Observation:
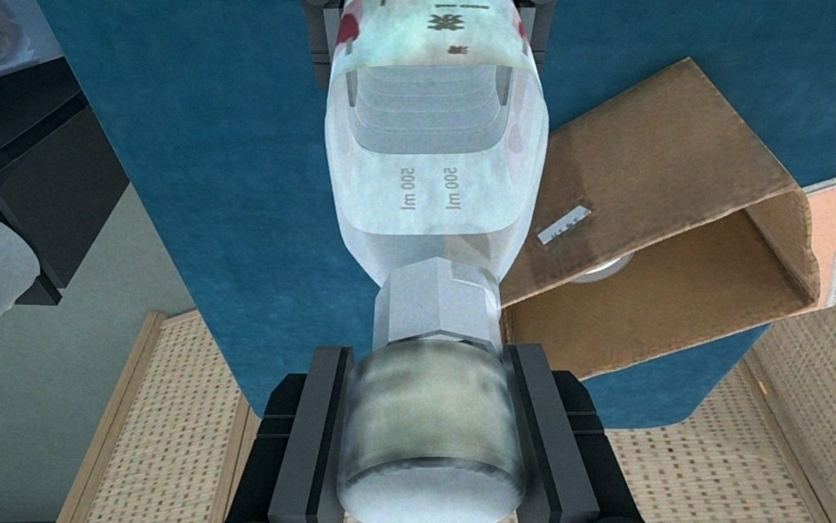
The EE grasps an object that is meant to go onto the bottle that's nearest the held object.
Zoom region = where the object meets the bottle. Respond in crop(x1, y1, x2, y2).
crop(290, 213, 600, 523)
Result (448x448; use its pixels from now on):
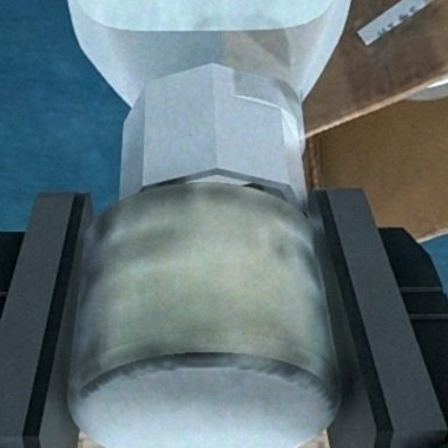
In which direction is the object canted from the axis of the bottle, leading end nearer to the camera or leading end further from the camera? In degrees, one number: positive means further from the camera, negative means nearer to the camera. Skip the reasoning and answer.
5
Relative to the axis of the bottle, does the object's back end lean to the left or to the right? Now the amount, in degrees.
0 degrees
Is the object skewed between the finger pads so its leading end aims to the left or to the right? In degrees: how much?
0 degrees
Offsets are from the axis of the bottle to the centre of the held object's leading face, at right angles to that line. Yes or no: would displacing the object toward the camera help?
Yes
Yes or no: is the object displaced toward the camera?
No
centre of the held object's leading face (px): (200, 256)
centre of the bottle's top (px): (214, 223)
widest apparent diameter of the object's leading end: 240 px
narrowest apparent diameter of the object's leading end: 136 px
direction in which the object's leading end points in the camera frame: [-0.01, -0.68, 0.74]
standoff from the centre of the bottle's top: 4.0 mm
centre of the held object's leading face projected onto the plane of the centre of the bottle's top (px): (199, 230)
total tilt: 5 degrees
